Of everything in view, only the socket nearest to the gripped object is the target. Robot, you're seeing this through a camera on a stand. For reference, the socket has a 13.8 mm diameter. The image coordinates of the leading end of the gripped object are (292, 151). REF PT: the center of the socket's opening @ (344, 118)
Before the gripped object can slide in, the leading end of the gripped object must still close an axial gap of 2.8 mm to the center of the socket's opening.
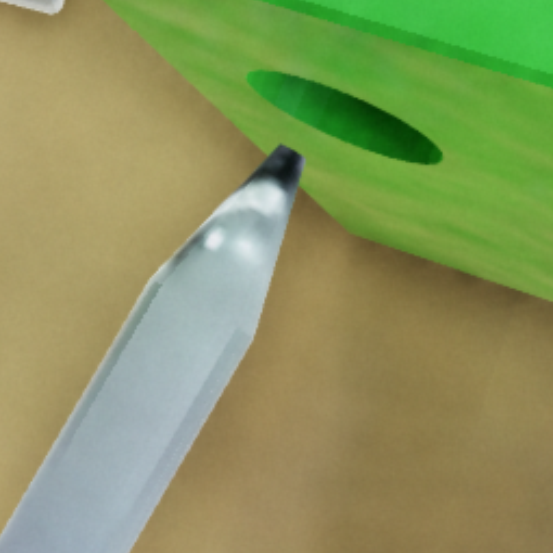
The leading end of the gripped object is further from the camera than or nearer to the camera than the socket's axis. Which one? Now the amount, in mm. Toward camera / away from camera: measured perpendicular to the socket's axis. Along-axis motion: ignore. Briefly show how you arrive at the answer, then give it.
Leading end at (292, 151), socket at (344, 118)
Gap along the axis ≈ 2.8 mm
Pushed straight in, it lands at (309, 112)
Its miss has a component of 9.2 px further from the camera
Scale that way ≈ 3.25 px/mm
Offset = 9.2 / 3.25 = 2.8 mm
=> 2.8 mm further
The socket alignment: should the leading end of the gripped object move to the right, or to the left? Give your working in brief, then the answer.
Leading end at (292, 151), socket at (344, 118)
Gap along the axis ≈ 2.8 mm
Pushed straight in, it lands at (309, 112)
Its miss has a component of 35.0 px to the left
Scale that way ≈ 15.38 px/mm
Offset = 35.0 / 15.38 = 2.3 mm
=> right
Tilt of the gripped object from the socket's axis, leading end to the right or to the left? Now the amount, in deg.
7 deg right
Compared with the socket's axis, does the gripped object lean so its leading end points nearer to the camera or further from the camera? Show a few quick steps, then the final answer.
If it were straight, the gripped object would be seen about 79° from end-on
It's seen about 84° from end-on
Its back end leans 84 - 79 = 5° further from the camera, so its leading end points nearer to the camera
=> nearer
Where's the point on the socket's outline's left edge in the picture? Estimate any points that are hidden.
(245, 75)
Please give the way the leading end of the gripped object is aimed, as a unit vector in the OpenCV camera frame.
[0.49, -0.87, 0.03]
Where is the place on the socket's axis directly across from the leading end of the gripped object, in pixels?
(328, 157)
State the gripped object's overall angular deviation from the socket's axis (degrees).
8
